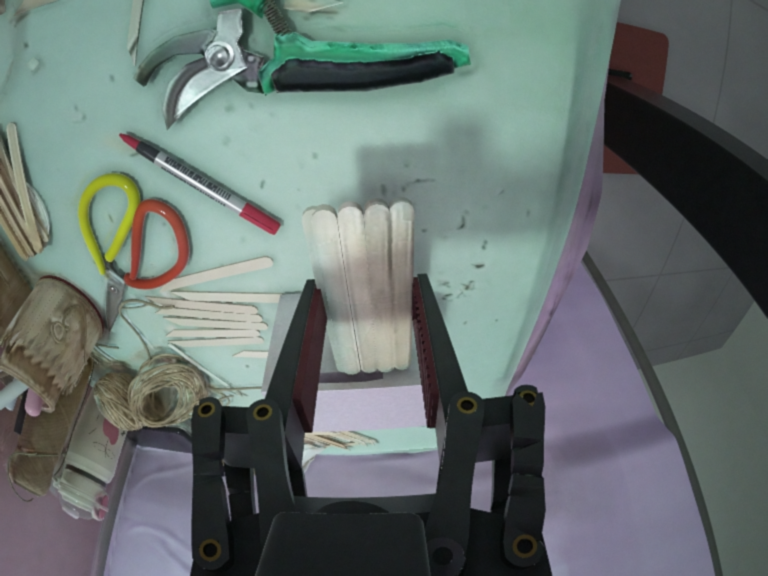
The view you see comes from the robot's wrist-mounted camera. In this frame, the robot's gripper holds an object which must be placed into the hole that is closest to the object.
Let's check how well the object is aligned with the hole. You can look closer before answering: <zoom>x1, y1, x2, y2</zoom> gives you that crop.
<zoom>230, 140, 500, 410</zoom>
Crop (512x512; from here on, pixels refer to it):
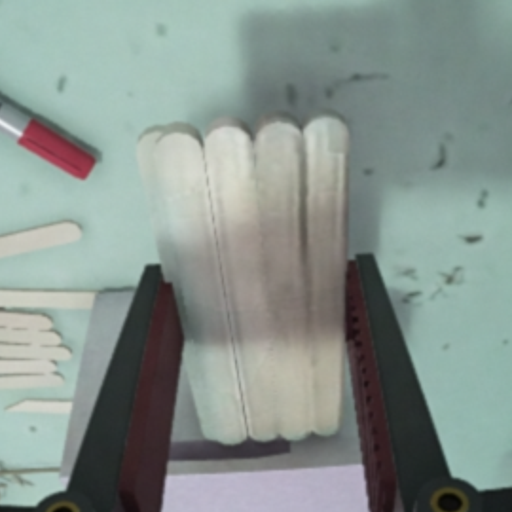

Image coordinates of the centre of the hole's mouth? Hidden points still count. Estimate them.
[216, 449]

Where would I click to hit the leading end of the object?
[274, 435]

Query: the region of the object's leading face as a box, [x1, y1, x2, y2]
[211, 424, 336, 445]

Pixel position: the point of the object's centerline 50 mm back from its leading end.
[262, 333]

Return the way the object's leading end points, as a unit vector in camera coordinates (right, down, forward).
[0.04, 0.71, 0.70]

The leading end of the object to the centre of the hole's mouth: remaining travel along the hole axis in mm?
1.5 mm

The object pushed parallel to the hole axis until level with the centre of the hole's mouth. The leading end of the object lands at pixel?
[274, 438]

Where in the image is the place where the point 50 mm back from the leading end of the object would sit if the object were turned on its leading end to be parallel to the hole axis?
[261, 330]

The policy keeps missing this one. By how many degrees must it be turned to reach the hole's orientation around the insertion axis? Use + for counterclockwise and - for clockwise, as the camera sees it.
-2°

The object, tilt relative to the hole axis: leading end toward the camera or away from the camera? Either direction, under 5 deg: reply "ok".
ok

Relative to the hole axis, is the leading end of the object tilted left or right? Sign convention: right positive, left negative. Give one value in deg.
0

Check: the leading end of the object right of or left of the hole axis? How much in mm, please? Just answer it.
Right, 18.9 mm

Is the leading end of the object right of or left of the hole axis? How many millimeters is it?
Right, 18.9 mm
